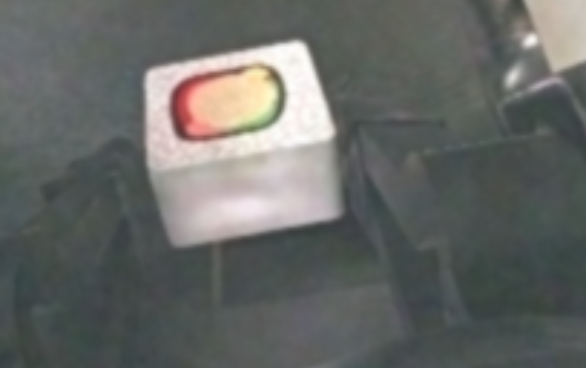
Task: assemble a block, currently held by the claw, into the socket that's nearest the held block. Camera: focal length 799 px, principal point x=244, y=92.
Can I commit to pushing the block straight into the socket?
Not yet. Swing the block's rear end 14° away from the camera, pivoting on its leading end. Twist it 2° clockwise, as seen from its rear end. Move the block 9.7 mm right and 5.3 mm toward the camera. Then push it straight in.
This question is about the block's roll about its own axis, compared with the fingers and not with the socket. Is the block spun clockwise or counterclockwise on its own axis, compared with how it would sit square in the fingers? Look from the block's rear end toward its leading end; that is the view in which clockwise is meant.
Counterclockwise
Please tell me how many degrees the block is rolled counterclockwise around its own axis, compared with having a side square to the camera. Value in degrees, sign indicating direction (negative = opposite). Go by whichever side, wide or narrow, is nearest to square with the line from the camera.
-2
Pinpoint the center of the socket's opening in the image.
x=303, y=239
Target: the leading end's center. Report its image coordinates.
x=248, y=176
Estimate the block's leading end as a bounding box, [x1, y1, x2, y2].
[165, 112, 347, 251]
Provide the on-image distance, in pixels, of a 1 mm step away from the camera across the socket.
2.4
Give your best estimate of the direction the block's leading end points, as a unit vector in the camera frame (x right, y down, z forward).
[0.16, 0.81, 0.57]
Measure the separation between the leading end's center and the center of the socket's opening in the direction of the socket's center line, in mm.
15.6
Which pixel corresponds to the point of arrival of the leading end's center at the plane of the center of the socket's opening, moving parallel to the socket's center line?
x=259, y=235
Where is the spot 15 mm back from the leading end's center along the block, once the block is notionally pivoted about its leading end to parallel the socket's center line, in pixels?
x=237, y=115
